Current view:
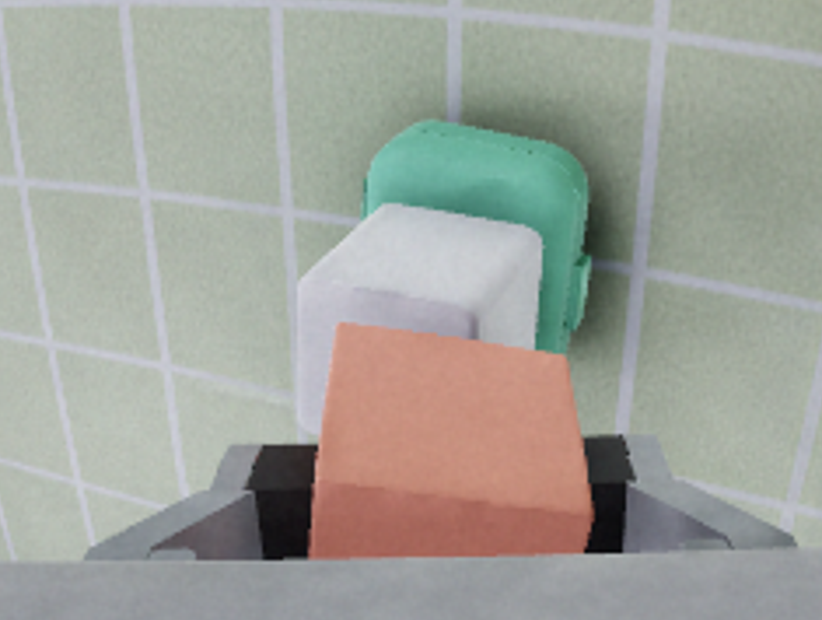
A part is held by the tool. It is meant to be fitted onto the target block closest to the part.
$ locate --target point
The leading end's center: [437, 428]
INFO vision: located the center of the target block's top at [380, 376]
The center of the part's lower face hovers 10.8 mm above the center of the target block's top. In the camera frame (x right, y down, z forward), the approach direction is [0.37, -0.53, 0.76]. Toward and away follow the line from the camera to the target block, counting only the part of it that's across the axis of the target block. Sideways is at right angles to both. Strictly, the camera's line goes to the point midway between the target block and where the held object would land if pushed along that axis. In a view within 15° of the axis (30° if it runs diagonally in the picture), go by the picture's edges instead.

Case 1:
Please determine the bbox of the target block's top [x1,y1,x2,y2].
[289, 271, 479, 478]

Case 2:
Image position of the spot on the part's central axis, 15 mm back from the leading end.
[434, 494]

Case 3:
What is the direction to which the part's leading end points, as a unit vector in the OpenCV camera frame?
[0.02, -0.66, 0.75]

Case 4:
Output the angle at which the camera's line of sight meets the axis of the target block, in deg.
38.4

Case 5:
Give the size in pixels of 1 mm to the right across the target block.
6.0

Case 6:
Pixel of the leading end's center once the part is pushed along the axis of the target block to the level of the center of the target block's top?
[462, 395]

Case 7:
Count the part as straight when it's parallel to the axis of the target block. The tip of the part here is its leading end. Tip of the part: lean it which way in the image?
Right

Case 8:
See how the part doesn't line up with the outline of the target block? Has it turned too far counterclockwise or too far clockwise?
clockwise

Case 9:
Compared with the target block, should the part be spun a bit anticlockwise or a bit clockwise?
anticlockwise

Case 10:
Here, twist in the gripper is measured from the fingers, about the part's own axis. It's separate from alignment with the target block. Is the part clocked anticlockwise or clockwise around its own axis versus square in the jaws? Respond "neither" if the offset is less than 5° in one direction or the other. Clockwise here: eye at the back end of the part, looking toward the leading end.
clockwise

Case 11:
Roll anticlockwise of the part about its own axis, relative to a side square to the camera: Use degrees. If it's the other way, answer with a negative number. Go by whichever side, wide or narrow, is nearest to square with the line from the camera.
-6.2

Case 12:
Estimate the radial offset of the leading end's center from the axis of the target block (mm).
14.7
